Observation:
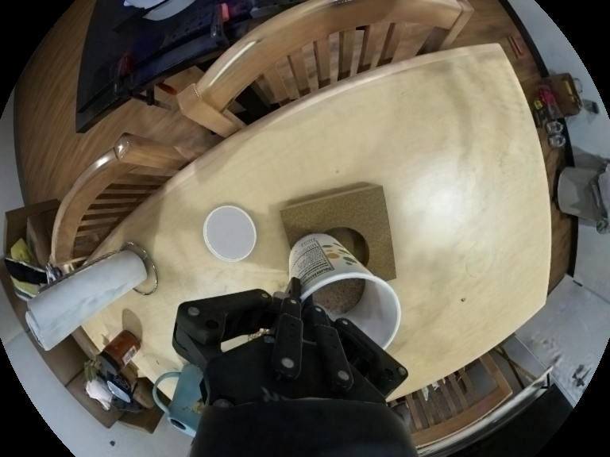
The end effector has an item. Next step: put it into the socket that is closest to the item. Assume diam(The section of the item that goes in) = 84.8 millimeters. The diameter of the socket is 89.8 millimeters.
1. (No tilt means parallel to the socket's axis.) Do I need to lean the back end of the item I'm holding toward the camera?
No.
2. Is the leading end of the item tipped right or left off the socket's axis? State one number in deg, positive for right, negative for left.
-8
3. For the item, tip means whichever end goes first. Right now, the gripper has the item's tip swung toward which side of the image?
Left
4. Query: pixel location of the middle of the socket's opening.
[340, 256]
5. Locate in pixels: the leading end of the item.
[317, 261]
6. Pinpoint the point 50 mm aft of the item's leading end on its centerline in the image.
[322, 273]
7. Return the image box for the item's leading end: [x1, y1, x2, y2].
[289, 232, 345, 288]
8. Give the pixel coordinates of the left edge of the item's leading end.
[288, 266]
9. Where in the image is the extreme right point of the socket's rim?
[370, 251]
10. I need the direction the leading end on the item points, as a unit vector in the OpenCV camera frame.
[-0.07, -0.15, 0.99]
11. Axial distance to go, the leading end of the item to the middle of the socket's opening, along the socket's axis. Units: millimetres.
Unclear at this size: about 0 to 15 mm. A closer look would help.
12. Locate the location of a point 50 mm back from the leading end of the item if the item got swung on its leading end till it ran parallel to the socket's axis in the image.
[317, 277]
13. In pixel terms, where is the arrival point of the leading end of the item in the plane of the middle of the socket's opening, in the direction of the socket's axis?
[317, 259]
